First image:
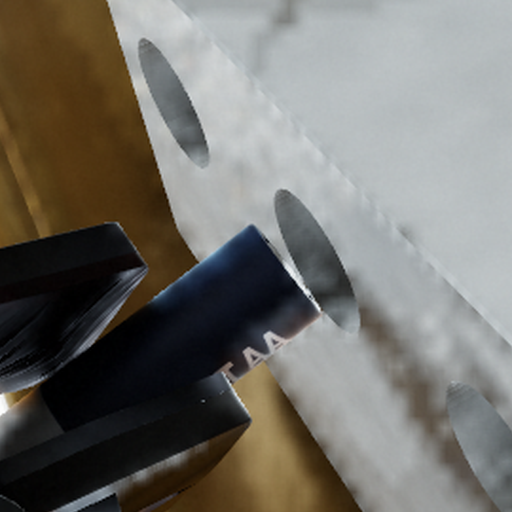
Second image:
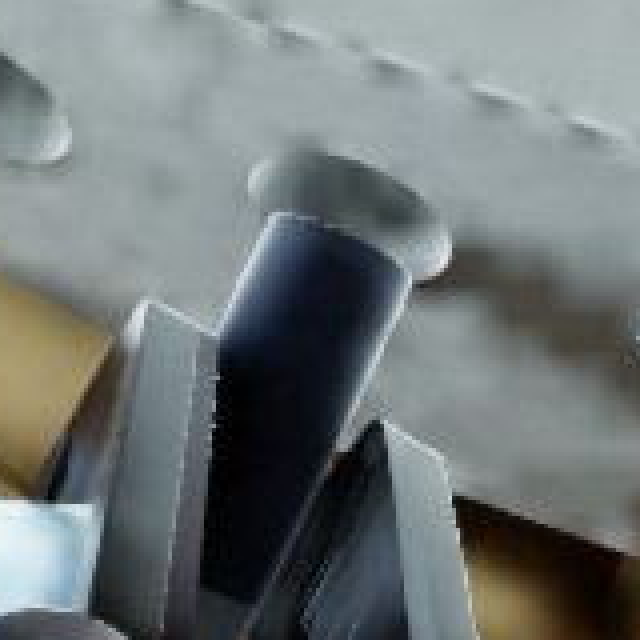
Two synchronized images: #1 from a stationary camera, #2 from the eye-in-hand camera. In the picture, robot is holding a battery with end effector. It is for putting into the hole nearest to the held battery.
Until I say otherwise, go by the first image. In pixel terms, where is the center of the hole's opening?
[316, 261]
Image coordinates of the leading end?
[289, 267]
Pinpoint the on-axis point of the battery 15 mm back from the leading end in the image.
[191, 343]
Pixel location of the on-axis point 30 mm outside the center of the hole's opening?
[98, 378]
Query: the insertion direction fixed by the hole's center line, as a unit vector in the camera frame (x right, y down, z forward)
[0.84, -0.46, 0.29]
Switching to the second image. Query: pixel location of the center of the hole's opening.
[347, 221]
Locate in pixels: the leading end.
[343, 245]
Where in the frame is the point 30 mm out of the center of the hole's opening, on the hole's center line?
[222, 507]
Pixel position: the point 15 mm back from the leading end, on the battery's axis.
[273, 396]
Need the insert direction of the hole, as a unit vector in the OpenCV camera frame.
[0.40, -0.80, 0.46]
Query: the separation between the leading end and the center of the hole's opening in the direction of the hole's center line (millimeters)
3.8
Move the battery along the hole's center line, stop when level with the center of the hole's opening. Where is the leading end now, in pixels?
[357, 212]
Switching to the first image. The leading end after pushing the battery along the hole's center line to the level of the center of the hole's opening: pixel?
[316, 252]
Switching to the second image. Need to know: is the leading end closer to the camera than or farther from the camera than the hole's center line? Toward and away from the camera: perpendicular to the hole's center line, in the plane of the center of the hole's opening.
closer
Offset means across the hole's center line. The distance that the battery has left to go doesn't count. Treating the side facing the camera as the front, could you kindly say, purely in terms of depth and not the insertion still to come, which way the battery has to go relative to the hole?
Toward the back
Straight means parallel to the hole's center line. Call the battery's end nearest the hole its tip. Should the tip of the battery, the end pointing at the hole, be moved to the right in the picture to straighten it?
No
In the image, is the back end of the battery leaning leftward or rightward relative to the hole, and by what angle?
Leftward, 2°
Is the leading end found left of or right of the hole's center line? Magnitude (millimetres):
0.5 mm right
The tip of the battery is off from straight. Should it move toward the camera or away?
away
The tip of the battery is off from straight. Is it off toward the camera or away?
toward
